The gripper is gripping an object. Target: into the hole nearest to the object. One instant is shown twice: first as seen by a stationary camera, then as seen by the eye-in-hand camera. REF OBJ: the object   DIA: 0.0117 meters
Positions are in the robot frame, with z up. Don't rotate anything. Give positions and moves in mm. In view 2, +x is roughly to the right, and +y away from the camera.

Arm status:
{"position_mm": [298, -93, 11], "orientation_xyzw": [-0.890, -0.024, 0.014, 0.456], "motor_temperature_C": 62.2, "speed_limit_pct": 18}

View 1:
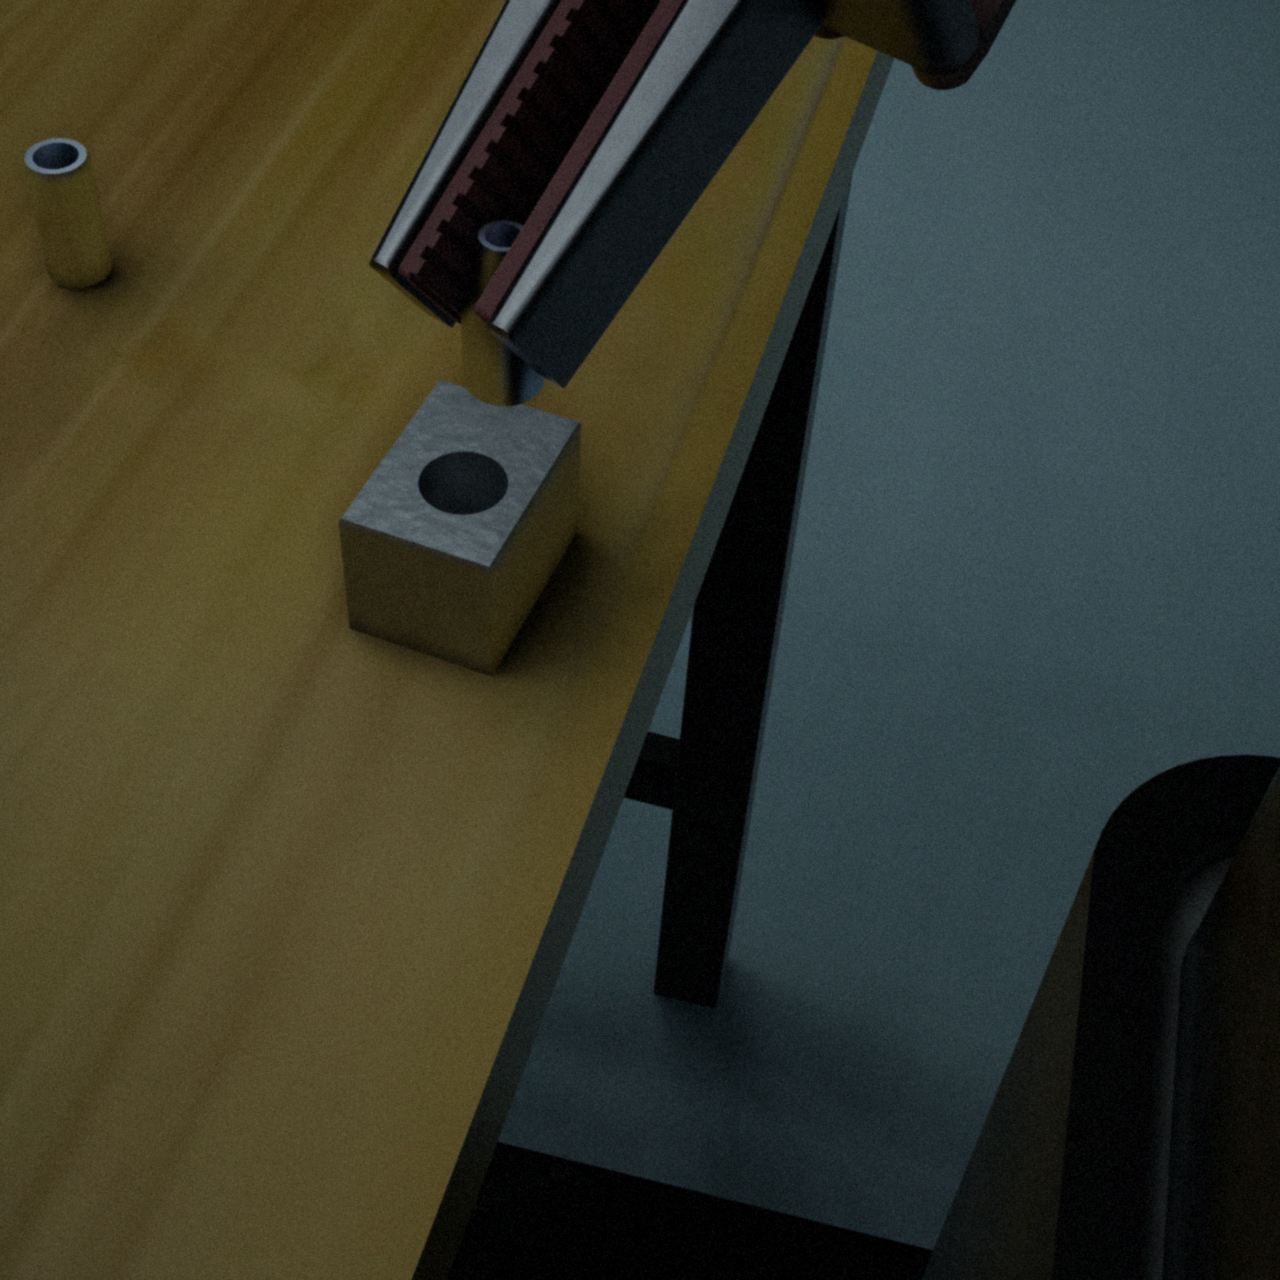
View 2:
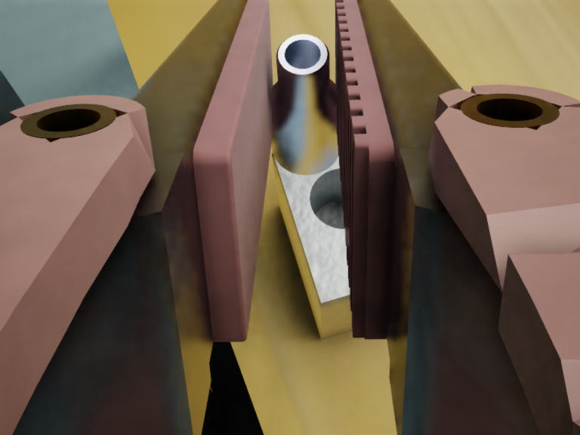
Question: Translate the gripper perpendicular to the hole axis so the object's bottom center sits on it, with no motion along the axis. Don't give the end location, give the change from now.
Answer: [7, 2, 0]

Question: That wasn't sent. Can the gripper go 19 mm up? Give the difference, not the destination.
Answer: [0, 0, 19]
